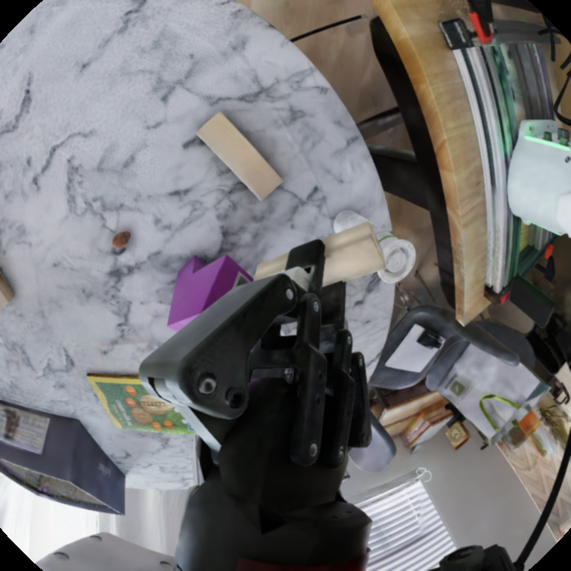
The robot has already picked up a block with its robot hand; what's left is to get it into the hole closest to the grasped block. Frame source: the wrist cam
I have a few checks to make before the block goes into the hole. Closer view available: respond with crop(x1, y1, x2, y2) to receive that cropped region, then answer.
crop(150, 170, 400, 420)
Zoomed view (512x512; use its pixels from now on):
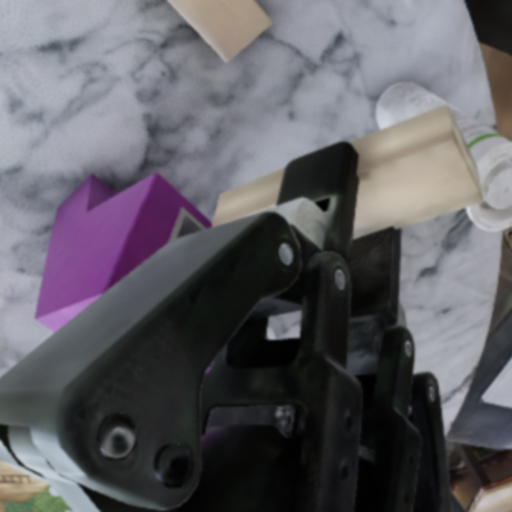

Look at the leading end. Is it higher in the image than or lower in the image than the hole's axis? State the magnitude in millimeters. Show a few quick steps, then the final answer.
Leading end at [238, 233], hole at [206, 260]
Gap along the axis ≈ 15.3 mm
Pushed straight in, it lands at [204, 246]
Its miss has a component of 13.8 px toward the top of the picture
Scale that way ≈ 2.99 px/mm
Offset = 13.8 / 2.99 = 4.6 mm
=> Higher, 4.6 mm

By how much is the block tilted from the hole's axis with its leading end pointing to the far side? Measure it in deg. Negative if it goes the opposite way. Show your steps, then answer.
If it were straight, the block would be seen about 53° from end-on
It's seen about 57° from end-on
Its back end leans 57 - 53 = 4° to the far side, so its leading end points to the near side
=> -4

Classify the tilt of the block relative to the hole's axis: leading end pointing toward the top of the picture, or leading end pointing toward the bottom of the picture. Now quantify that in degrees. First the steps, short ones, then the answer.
Leading end at [238, 233]
50 mm back along its center line: [382, 183]
If it were straight, that would be at [376, 180]
The difference has a component of 4.4 px toward the bottom of the picture
At about 3.66 px/mm, that's 4.4 / 3.66 = 1.2 mm
Its back end leans asin(1.2 / 50) = 1° that way, so its leading end points toward the top of the picture
=> Up, 1°

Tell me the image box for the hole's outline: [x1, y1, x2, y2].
[169, 214, 239, 305]

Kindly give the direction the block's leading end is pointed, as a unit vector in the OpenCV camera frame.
[-0.83, 0.28, 0.49]

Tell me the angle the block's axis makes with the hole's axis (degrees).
4°
